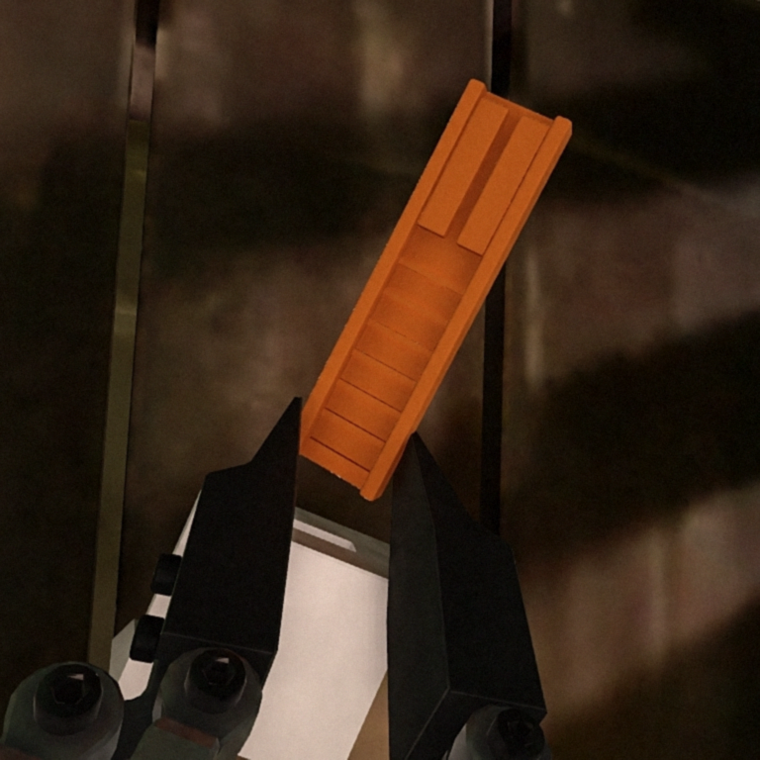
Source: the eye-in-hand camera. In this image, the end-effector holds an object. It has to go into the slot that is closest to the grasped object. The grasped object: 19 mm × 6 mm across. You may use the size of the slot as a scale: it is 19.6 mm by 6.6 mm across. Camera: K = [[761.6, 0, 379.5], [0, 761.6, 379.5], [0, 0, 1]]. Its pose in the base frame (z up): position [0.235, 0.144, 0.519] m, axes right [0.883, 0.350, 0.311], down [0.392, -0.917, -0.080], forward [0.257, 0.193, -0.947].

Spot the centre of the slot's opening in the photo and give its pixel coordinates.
[305, 527]
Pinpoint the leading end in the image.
[331, 474]
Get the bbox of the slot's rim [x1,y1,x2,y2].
[254, 503, 356, 552]
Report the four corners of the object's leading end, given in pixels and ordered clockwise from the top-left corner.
[281, 449], [293, 446], [380, 498], [371, 503]
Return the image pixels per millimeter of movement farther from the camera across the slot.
1.2
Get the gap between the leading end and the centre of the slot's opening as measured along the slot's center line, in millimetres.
10.7 mm
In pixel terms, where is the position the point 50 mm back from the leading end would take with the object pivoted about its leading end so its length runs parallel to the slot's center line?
[444, 219]
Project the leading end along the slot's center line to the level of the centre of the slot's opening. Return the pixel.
[306, 528]
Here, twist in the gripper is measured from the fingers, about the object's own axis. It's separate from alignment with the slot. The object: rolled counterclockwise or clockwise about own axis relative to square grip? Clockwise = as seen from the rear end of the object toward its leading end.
clockwise
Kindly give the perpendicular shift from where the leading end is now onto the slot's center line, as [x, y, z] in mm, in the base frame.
[-0.3, 0.0, -0.2]
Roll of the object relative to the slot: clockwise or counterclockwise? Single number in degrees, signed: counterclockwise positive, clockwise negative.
-23.0
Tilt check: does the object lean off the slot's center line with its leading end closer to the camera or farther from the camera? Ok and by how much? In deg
farther, 6.1 deg
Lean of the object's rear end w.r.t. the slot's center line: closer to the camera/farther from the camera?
closer
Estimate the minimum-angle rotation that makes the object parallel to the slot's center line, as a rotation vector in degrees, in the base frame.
[-7, 0, 2]
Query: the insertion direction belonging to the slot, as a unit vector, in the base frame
[0.00, -0.98, -0.20]
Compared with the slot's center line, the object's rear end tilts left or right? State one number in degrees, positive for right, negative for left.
3.4
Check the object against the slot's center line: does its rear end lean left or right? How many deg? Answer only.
right, 3.4 deg
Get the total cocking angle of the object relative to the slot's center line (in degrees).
7.0 deg
